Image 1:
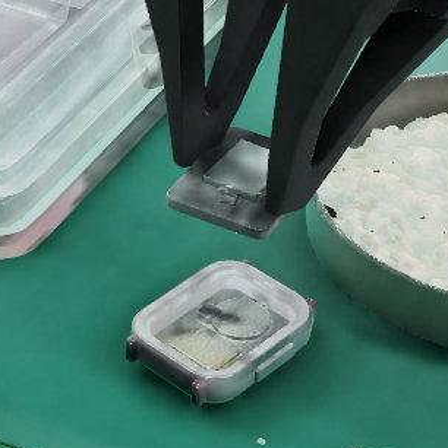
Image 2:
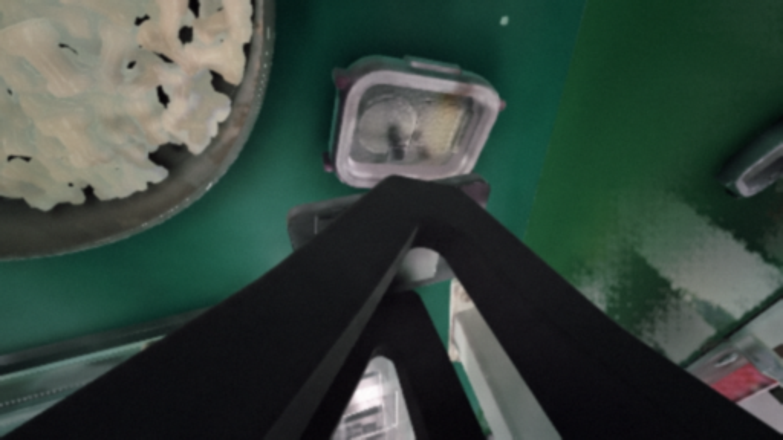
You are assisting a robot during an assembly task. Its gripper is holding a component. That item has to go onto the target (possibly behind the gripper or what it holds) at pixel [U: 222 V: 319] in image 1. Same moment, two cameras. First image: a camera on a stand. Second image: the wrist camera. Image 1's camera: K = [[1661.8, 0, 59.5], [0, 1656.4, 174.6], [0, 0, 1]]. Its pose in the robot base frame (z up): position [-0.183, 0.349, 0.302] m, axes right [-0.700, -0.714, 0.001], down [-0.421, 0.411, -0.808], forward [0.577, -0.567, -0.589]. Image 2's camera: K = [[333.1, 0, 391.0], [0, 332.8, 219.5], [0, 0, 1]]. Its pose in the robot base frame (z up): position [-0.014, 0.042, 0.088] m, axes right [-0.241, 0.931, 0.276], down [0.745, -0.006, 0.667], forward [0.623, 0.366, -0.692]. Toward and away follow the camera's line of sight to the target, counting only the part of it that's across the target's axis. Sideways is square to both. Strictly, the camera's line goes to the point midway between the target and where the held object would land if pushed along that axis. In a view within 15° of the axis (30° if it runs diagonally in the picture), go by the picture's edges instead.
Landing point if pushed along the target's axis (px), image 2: (358, 158)
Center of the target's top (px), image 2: (416, 137)
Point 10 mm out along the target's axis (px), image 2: (429, 156)
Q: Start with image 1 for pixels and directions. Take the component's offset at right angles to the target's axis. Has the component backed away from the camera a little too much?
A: Yes
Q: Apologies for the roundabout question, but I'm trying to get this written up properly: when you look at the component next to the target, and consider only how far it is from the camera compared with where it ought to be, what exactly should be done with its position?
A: Move it closer to the camera
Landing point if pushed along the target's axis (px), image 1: (237, 280)
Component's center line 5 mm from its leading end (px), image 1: (246, 170)
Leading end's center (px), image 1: (245, 185)
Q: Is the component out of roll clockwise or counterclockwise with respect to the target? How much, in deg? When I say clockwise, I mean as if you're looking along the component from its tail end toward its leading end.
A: Counterclockwise, 14 degrees
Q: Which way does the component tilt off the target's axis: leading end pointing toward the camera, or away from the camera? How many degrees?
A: Away, 1 degree
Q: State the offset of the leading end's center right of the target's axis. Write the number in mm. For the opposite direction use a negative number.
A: 3.1
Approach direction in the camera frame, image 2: [-0.28, -0.67, 0.69]
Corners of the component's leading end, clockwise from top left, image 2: (282, 206), (485, 169), (462, 264), (310, 302)
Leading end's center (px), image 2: (390, 241)
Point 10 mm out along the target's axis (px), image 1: (224, 291)
